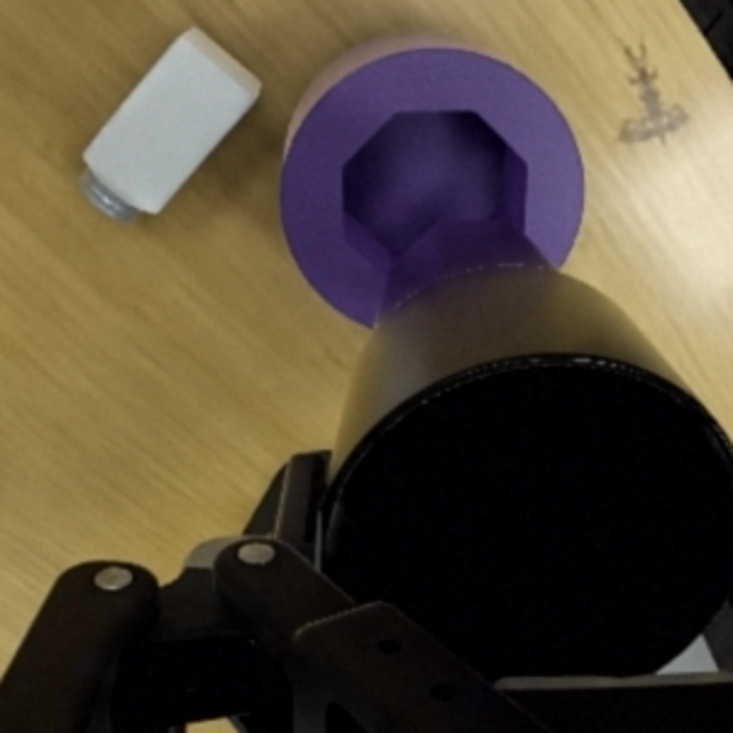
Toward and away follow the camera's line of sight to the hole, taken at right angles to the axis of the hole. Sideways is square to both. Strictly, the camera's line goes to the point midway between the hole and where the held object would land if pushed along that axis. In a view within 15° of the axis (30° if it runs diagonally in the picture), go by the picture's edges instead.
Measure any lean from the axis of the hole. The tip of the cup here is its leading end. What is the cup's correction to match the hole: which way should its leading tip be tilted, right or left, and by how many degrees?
Left, 2 degrees

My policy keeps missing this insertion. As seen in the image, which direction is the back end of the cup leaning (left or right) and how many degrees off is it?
Left, 2 degrees

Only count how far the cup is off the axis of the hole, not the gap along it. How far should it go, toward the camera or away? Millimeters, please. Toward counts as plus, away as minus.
+20.9 mm

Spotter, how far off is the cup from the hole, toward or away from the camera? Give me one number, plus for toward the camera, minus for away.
-20.9 mm

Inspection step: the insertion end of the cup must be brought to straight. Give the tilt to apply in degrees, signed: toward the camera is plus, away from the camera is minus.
5°
